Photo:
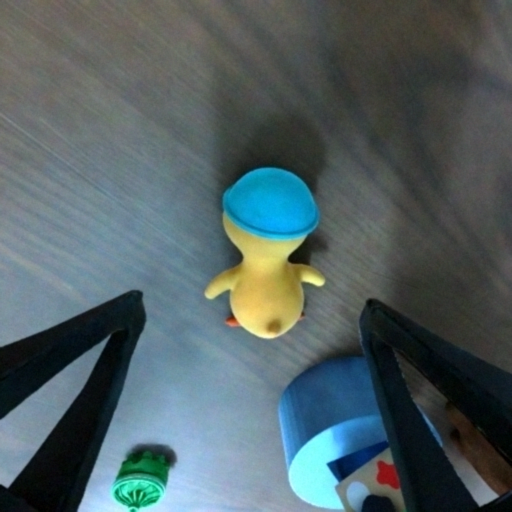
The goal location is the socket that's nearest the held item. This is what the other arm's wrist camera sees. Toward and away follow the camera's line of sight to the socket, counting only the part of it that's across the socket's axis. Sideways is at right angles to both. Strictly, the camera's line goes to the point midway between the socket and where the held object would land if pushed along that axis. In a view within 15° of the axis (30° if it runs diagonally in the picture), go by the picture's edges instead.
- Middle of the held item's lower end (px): (369, 480)
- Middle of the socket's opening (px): (365, 468)
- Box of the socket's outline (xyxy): [325, 439, 404, 493]
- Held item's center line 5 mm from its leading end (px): (374, 488)
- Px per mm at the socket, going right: 1.3
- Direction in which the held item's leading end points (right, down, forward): [-0.27, -0.27, 0.92]
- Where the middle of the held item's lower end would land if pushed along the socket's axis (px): (364, 468)
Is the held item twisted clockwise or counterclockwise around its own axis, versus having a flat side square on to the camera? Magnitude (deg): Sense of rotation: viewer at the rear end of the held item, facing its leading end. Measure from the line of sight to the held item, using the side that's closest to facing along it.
Clockwise, 1°
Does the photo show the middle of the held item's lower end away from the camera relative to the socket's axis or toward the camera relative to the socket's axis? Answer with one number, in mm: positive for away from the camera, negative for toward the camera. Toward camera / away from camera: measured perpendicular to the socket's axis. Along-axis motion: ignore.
+0.3
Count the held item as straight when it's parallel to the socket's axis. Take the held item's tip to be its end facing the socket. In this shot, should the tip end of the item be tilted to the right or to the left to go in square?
It should be tilted to the right.
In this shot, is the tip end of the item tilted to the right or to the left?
It's tilted to the left.
